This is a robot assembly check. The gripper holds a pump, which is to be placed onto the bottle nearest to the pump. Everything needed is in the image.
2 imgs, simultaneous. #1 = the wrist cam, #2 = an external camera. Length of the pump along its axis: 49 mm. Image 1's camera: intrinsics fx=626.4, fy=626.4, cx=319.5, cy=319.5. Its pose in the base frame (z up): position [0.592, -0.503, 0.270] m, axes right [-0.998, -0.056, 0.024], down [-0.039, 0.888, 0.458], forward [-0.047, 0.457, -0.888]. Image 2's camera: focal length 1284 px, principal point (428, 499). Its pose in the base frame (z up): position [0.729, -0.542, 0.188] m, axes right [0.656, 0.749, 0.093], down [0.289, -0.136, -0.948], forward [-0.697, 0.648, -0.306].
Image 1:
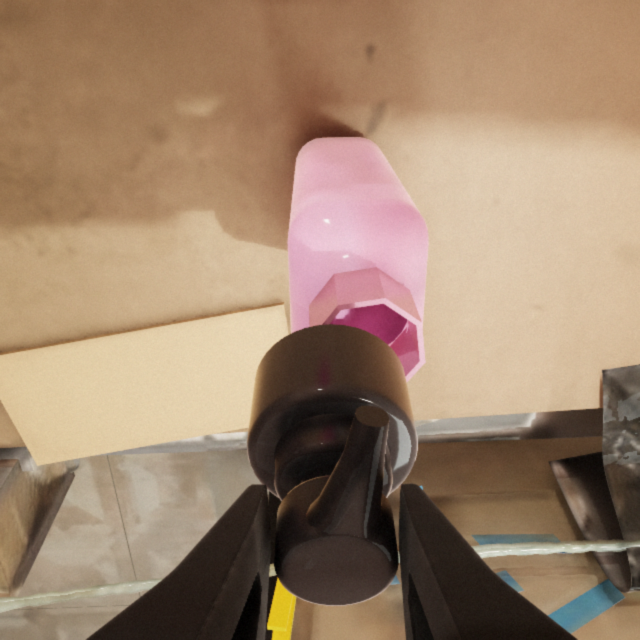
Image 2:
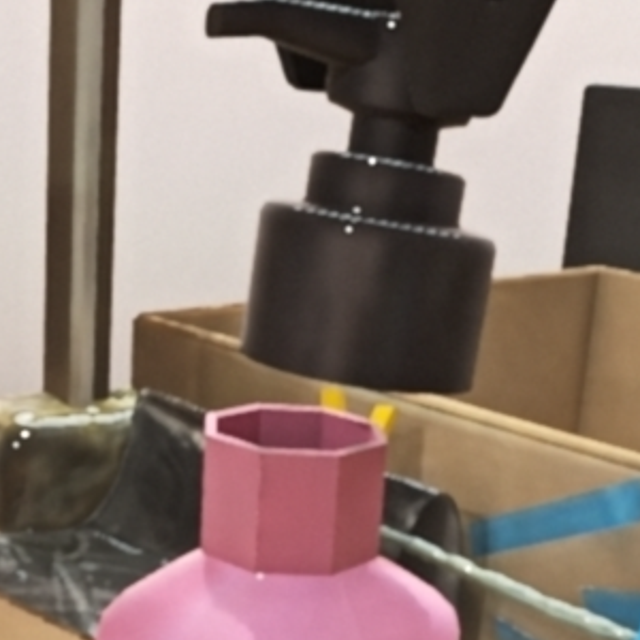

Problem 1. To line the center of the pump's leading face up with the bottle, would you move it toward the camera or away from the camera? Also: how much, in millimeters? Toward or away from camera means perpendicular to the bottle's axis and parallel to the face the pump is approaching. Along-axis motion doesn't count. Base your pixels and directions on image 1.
1.6 mm toward
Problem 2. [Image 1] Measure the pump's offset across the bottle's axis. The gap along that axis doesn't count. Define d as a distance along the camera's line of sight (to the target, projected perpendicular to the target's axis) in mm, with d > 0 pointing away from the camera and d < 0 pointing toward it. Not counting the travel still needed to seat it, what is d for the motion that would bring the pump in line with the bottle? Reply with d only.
-1.6
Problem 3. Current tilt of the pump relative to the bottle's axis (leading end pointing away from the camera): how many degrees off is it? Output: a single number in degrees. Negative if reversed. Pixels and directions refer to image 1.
-5.2
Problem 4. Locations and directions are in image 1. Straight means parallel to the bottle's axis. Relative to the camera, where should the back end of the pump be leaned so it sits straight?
Toward the camera
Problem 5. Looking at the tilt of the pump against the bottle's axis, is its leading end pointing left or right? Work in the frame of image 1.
right
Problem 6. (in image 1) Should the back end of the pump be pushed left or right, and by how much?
Right, 1.6°
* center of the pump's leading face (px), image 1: (330, 387)
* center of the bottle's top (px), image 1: (368, 351)
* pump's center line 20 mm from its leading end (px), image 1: (332, 448)
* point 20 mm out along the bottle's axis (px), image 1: (376, 396)
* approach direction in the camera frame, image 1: [-0.02, -0.46, 0.89]
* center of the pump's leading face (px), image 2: (357, 367)
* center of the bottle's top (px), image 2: (296, 428)
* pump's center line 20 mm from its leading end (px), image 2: (378, 233)
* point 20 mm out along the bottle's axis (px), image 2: (304, 301)
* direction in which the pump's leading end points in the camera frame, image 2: [-0.17, 0.95, 0.25]
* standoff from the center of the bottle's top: 11.7 mm
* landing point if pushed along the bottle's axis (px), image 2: (351, 441)
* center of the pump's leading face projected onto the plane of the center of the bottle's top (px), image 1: (328, 361)
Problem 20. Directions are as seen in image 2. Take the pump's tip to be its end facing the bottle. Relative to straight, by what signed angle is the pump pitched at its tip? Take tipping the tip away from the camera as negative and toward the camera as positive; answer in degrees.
+2.9°
